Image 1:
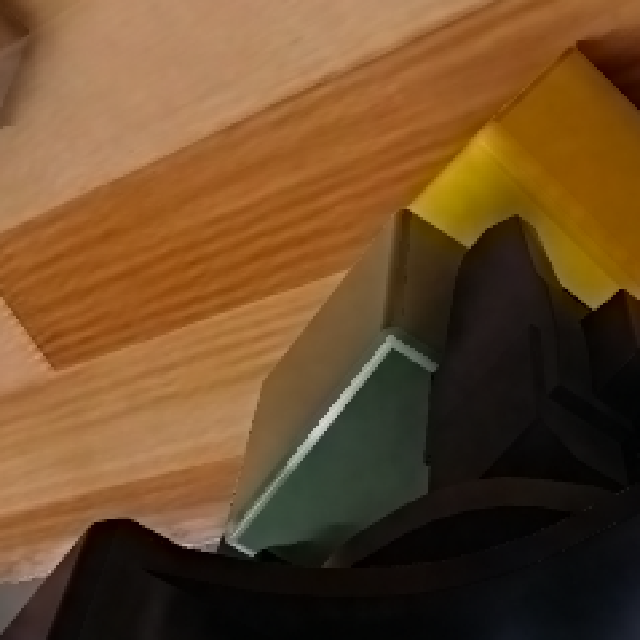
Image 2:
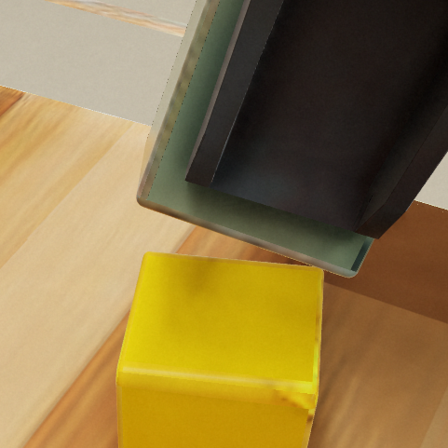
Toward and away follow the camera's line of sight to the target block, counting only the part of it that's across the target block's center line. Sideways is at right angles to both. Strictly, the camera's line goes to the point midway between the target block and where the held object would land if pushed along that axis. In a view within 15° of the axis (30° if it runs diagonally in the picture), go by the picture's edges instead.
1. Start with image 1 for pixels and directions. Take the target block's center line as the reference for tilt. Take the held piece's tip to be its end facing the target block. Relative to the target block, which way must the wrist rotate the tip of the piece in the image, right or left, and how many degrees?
Right, 18 degrees
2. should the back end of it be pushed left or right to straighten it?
left
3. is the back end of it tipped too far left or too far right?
right
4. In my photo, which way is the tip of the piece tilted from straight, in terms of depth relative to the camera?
Away from the camera
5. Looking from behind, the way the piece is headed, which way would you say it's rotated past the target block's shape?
Counterclockwise.
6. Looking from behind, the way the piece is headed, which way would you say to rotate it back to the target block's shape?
Clockwise.
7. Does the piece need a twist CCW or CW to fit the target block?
It needs a 3° twist CW.
